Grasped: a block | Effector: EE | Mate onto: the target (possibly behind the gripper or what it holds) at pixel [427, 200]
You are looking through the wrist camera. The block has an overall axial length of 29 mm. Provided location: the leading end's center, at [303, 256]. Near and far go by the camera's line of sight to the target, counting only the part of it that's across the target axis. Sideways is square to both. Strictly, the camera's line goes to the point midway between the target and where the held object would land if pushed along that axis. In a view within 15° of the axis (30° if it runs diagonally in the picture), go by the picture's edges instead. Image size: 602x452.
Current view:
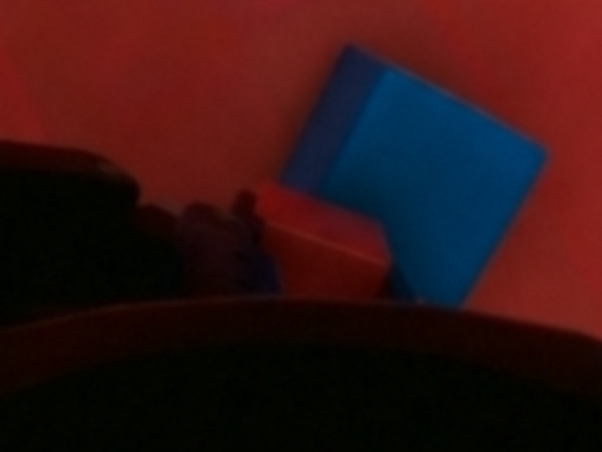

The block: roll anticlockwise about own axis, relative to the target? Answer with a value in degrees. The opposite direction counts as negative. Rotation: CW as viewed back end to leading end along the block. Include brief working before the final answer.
Across its leading end, its midline runs from [245, 236] to [360, 276]
Matched to the target, that would run from [247, 230] to [358, 281]
So it's rolled about 6° anticlockwise
Answer: +6
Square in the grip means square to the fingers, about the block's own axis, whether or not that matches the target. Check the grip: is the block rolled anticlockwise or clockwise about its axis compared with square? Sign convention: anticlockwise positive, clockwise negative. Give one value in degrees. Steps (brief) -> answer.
Across its leading end, its midline runs from [245, 236] to [360, 276]
Square in the fingers, that would run from [248, 228] to [357, 283]
So it's rolled about 8° anticlockwise
Answer: +8
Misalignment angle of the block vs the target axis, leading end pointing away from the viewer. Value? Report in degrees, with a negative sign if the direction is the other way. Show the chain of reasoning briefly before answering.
Leading end at [303, 256]
20 mm back along its center line: [300, 286]
If it were straight, that would be at [316, 294]
The difference has a component of 14.9 px toward the viewer
At about 4.23 px/mm, that's 14.9 / 4.23 = 3.5 mm
Its back end leans asin(3.5 / 20) = 10° that way, so its leading end points away from the viewer
Answer: +10
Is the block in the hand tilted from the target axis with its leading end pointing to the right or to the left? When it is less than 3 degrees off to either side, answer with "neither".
right
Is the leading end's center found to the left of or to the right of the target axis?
left
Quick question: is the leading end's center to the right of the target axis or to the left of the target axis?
left
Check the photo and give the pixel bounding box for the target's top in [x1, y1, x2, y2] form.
[292, 65, 552, 315]
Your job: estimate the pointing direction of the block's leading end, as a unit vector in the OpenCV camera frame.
[-0.01, -0.33, 0.94]
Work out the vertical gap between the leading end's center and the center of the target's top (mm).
4.7
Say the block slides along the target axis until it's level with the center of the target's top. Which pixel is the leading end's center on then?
[300, 248]
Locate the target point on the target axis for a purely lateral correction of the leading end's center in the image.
[433, 207]
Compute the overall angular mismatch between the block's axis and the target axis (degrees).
11
